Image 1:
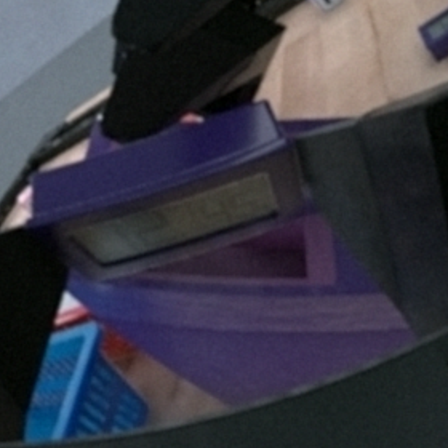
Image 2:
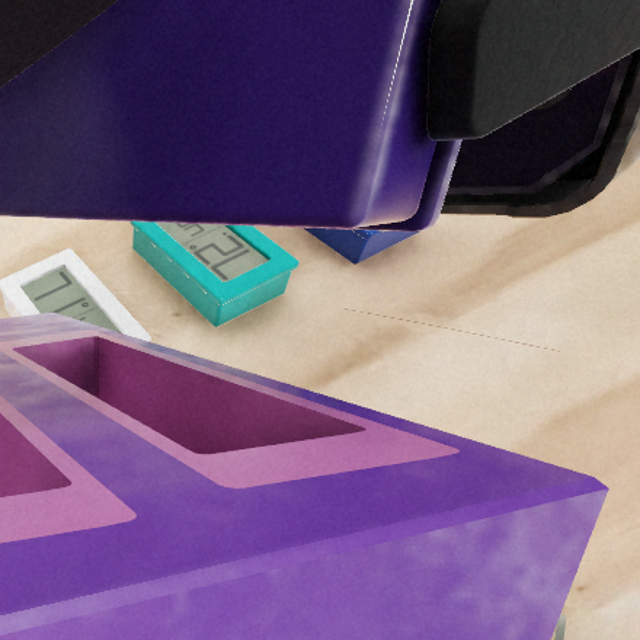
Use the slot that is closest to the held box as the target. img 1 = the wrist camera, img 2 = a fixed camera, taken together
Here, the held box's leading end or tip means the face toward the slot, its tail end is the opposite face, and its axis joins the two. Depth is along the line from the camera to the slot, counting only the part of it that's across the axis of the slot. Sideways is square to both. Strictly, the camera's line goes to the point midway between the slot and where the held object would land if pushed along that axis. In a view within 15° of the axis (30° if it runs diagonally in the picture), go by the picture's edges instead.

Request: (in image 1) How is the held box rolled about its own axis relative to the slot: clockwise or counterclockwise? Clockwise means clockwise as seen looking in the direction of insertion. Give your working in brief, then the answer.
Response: Across its leading end, its midline runs from (86, 258) to (299, 192)
Matched to the slot, that would run from (89, 225) to (305, 227)
So it's rolled about 20° counterclockwise
So: counterclockwise
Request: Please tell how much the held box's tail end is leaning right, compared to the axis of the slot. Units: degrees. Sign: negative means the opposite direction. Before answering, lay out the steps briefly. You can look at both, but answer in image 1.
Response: Leading end at (190, 229)
30 mm back along its center line: (151, 169)
If it were straight, that would be at (162, 166)
The difference has a component of 11.4 px left
At about 4.85 px/mm, that's 11.4 / 4.85 = 2.4 mm
Its tail end leans asin(2.4 / 30) = 5° that way, so its leading end points right
So: -5
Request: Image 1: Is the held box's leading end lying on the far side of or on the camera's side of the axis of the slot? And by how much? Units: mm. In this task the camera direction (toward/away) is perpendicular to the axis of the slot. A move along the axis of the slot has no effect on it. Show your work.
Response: Image 1: leading end at (190, 229), slot at (202, 247)
Image 2: leading end at (154, 225), slot at (131, 375)
Let g be the gap along the axis, d the offset away from image 1's camera, and s the offset to the right in image 1
s ≈ -0.8 mm
In image 1 it looks 5.4 mm out along the axis: 0.44 g + 0.9 d + 0.01 s = 5.4
In image 2 it looks 19.0 mm out along the axis: 0.97 g - 0.21 d + 0.13 s = 19.0
Solving: g = 19.0 mm, d = -3.3 mm
So: 3.3 mm to the camera's side
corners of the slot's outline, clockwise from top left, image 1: (110, 214), (309, 221), (308, 278), (97, 266)
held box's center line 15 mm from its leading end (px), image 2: (167, 87)
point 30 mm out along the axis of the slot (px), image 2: (137, 128)
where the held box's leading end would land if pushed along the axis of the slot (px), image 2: (149, 371)
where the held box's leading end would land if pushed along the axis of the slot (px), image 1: (203, 257)
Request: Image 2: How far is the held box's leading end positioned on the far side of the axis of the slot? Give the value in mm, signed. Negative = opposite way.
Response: 2.3
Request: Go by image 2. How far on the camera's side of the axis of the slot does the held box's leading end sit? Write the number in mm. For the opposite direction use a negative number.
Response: -2.3
